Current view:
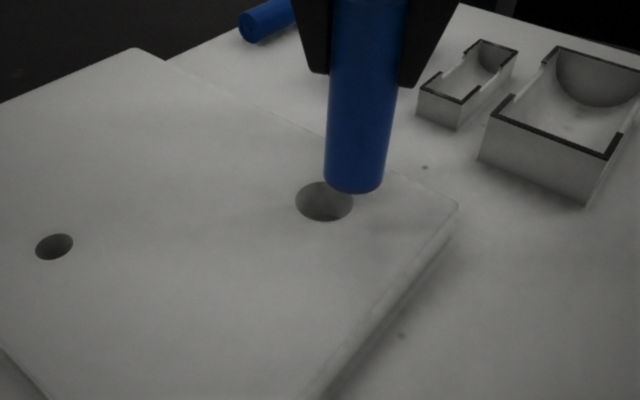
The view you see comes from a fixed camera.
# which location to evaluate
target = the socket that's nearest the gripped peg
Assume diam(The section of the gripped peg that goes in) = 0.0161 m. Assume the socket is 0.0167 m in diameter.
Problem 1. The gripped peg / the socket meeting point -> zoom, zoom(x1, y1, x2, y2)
zoom(130, 0, 450, 320)
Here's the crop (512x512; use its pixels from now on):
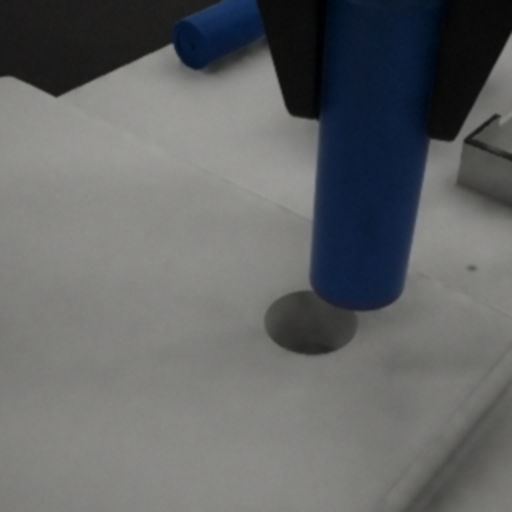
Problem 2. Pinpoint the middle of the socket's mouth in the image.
[311, 320]
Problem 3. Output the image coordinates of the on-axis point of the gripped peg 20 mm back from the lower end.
[367, 180]
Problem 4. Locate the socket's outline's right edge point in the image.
[358, 323]
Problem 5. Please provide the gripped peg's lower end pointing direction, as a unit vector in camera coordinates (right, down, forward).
[-0.03, 0.72, 0.70]
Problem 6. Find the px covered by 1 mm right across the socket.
5.5
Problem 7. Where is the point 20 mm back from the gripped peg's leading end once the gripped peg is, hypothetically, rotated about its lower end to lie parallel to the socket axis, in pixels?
[365, 179]
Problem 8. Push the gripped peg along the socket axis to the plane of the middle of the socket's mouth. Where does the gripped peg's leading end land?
[351, 335]
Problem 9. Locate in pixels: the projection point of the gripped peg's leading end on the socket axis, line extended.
[313, 265]
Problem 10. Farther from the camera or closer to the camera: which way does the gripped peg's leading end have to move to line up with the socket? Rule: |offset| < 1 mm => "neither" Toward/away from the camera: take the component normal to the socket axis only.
Farther
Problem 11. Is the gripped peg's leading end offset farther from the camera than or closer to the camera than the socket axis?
Closer
